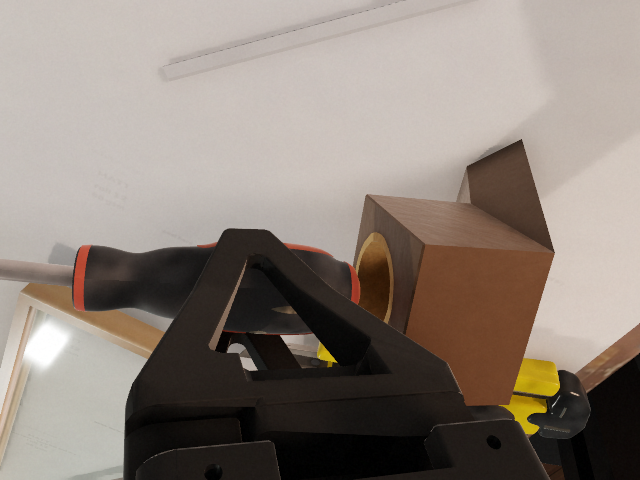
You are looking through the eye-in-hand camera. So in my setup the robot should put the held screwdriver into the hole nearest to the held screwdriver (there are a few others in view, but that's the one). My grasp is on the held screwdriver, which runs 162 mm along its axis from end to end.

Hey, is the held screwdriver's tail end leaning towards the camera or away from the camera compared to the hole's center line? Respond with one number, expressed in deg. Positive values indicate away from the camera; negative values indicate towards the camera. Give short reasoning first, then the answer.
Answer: If it were straight, the held screwdriver would be seen about 70° from end-on
It's seen about 71° from end-on
Its tail end leans 71 - 70 = 1° away from the camera, so its leading end points towards the camera
Answer: 1
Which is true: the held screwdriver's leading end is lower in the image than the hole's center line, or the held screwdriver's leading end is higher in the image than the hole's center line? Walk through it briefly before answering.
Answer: Leading end at (357, 293), hole at (371, 287)
Gap along the axis ≈ 6.2 mm
Pushed straight in, it lands at (374, 294)
Its miss has a component of 6.7 px down in the image
Scale that way ≈ 3.0 px/mm
Offset = 6.7 / 3.0 = 2.2 mm
Answer: lower
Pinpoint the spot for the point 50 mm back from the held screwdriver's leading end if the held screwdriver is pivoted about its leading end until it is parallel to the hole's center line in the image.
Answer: (202, 287)
